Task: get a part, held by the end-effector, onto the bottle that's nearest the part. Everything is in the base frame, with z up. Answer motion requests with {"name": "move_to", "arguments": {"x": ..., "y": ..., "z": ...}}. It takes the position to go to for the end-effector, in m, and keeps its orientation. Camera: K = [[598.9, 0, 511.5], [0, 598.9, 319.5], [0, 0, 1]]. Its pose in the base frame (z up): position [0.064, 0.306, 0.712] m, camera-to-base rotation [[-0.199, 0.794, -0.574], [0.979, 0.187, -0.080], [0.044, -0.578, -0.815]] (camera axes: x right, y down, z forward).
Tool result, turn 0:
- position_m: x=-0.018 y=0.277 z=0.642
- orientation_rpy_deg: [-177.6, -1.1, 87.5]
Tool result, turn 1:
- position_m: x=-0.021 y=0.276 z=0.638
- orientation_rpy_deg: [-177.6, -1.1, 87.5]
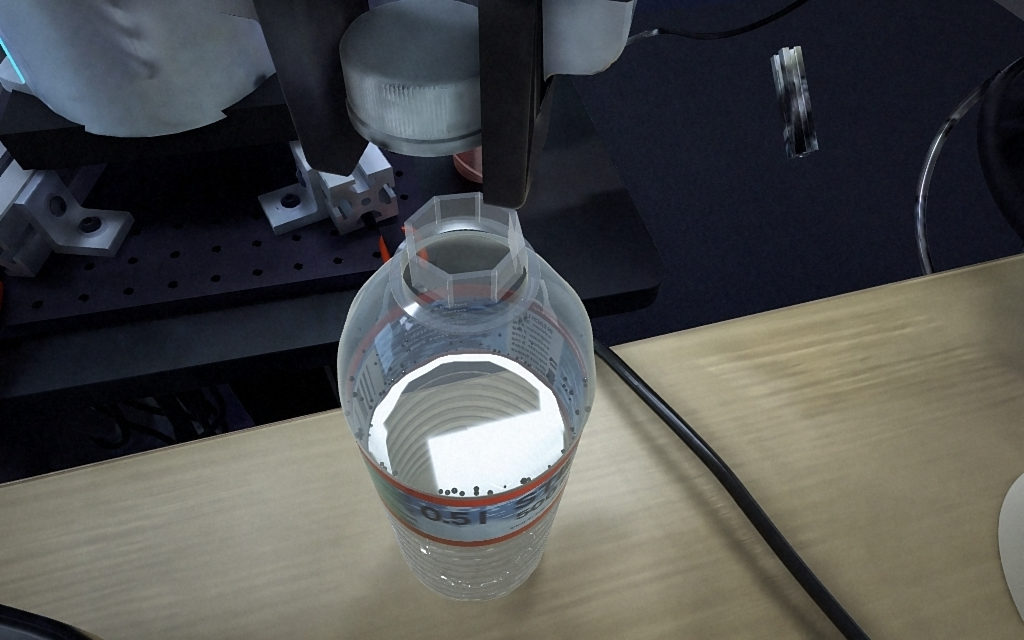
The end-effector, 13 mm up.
{"name": "move_to", "arguments": {"x": -0.021, "y": 0.276, "z": 0.651}}

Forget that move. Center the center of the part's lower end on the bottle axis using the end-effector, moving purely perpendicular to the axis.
{"name": "move_to", "arguments": {"x": -0.010, "y": 0.284, "z": 0.638}}
